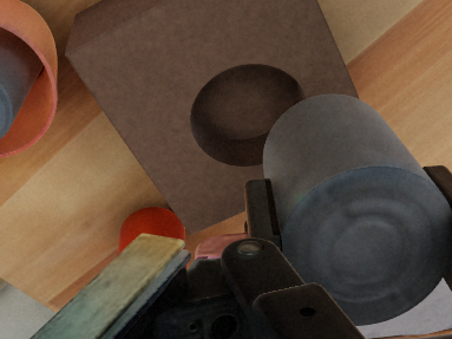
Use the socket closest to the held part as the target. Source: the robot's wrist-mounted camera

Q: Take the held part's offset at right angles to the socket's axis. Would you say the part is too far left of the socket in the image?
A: No

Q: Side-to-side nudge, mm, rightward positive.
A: -21.1 mm

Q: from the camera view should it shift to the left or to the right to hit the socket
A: to the left

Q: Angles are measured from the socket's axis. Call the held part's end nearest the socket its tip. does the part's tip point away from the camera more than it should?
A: yes

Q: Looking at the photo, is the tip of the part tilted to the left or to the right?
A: To the right.
